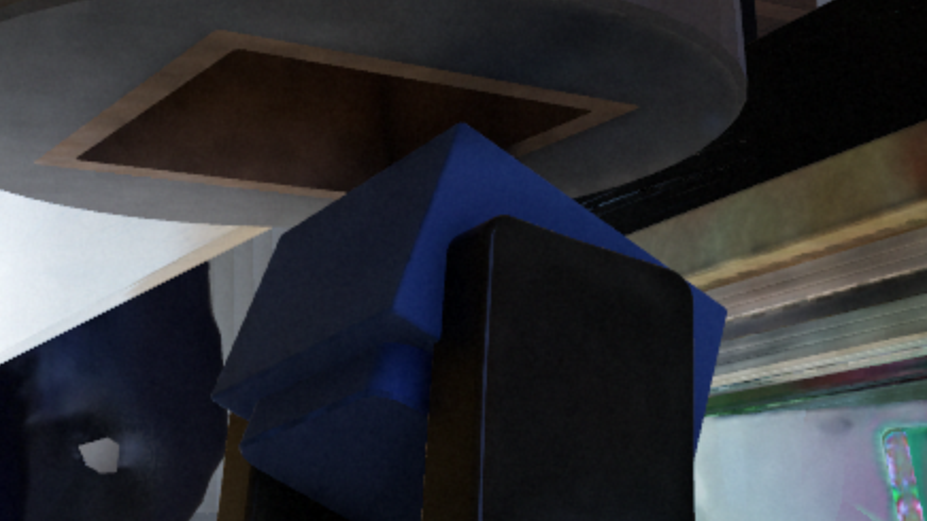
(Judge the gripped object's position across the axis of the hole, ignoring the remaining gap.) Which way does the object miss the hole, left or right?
right
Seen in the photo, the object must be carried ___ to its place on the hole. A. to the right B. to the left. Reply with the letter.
B
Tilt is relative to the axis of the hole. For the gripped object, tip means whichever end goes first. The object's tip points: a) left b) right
b
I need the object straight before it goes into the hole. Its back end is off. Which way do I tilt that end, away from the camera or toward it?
Away from the camera.
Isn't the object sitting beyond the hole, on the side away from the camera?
Yes
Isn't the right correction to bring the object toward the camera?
Yes
